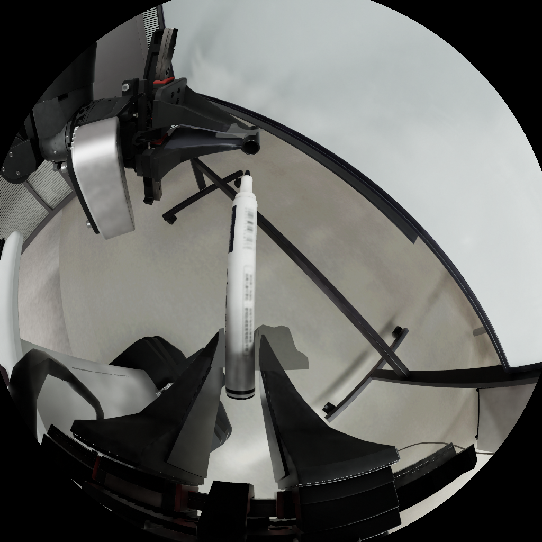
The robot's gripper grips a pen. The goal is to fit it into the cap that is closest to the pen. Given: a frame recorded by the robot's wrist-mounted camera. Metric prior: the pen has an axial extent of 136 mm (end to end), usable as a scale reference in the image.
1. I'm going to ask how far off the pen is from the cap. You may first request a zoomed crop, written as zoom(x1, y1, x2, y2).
zoom(190, 110, 290, 210)
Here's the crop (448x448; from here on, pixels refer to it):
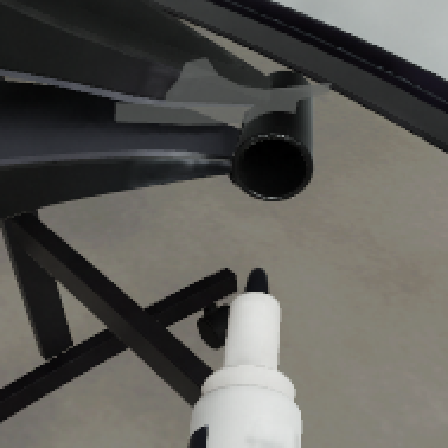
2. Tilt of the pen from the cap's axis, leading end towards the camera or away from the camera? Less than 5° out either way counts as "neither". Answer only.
Towards
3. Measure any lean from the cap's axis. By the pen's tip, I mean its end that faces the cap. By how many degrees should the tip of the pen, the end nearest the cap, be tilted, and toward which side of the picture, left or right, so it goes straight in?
2° to the right
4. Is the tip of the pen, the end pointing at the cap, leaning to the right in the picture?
No
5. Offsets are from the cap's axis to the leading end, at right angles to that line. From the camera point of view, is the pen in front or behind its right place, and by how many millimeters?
Behind, 1.6 mm
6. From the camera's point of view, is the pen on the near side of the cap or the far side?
The far side.
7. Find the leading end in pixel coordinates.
(258, 269)
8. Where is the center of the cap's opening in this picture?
(272, 168)
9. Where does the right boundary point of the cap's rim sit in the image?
(305, 172)
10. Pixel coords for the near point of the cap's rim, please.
(276, 140)
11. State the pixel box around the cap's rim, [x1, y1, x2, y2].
[238, 139, 305, 196]
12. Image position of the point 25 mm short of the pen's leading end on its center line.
(247, 404)
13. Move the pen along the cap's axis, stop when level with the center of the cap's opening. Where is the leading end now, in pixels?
(272, 176)
